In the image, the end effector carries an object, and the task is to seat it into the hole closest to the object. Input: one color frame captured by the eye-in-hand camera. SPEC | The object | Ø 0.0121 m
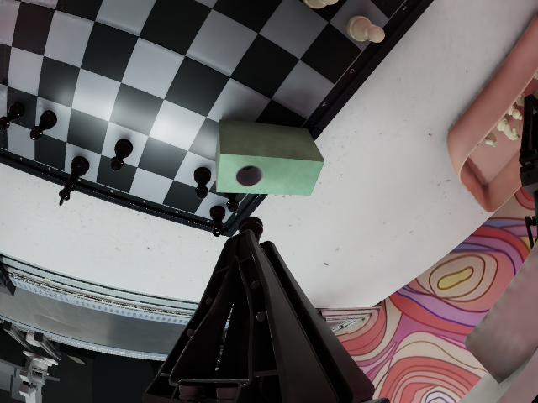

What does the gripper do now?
Move the object 3.3 mm to the right and 9.6 mm nearer to the camera. Then guide it straight in.
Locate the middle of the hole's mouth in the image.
(249, 176)
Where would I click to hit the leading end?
(249, 224)
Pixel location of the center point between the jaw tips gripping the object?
(249, 243)
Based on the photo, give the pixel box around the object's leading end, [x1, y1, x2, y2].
[237, 215, 262, 232]
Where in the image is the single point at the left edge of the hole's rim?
(236, 178)
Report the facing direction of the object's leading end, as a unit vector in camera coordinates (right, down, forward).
[-0.19, -0.69, 0.70]
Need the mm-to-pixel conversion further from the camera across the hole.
1.5
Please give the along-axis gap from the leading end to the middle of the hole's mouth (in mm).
24.0
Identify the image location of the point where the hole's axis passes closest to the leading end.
(254, 210)
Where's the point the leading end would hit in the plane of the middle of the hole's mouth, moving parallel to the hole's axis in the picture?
(244, 190)
